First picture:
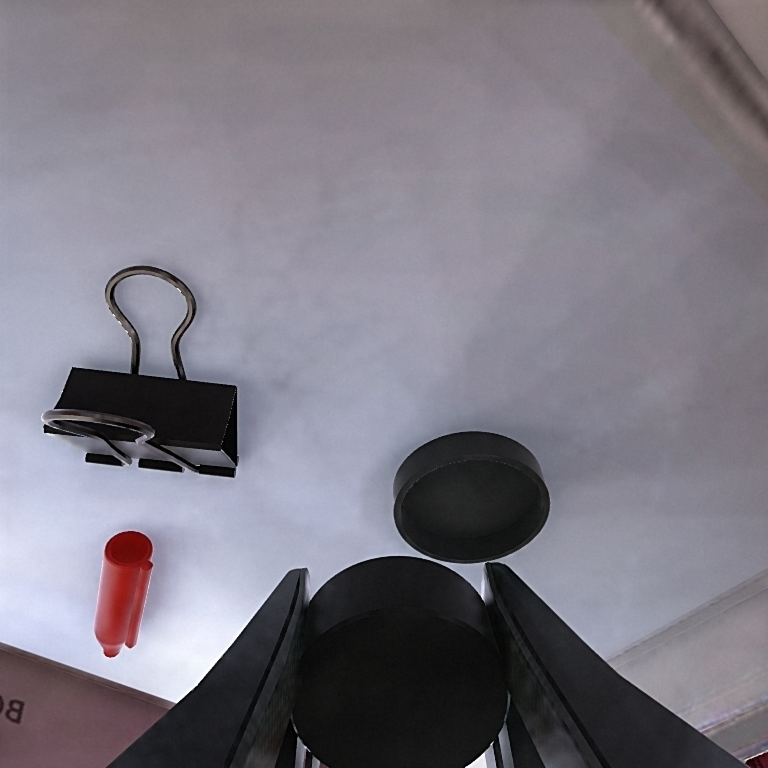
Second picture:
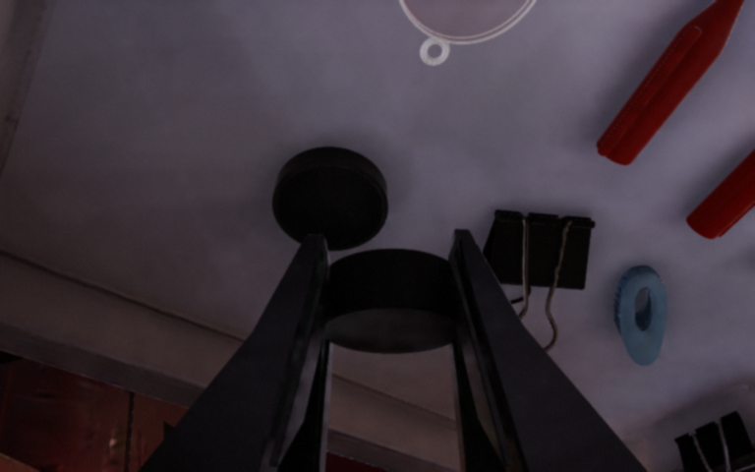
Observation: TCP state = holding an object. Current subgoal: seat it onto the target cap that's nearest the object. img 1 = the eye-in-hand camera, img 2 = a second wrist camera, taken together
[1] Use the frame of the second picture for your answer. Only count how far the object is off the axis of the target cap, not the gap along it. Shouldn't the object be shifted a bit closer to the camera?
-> No
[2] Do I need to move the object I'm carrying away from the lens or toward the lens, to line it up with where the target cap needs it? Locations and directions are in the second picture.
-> I need to move it away from the lens.
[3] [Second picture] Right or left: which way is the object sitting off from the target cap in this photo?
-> right
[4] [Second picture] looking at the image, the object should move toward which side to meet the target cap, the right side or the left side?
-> the left side
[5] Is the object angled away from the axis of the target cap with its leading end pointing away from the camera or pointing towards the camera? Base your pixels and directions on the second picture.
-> towards
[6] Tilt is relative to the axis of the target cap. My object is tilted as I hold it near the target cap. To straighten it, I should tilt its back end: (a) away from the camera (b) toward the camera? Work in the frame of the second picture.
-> b
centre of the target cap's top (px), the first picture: (471, 514)
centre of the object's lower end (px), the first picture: (395, 638)
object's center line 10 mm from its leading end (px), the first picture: (398, 687)
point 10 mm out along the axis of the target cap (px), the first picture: (478, 554)
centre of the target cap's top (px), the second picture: (330, 210)
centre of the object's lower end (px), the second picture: (391, 279)
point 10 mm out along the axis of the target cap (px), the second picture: (328, 235)
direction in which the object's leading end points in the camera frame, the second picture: [0.01, -0.87, 0.49]
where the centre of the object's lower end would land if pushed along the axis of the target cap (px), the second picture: (387, 207)
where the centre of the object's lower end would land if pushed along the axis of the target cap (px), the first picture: (394, 516)
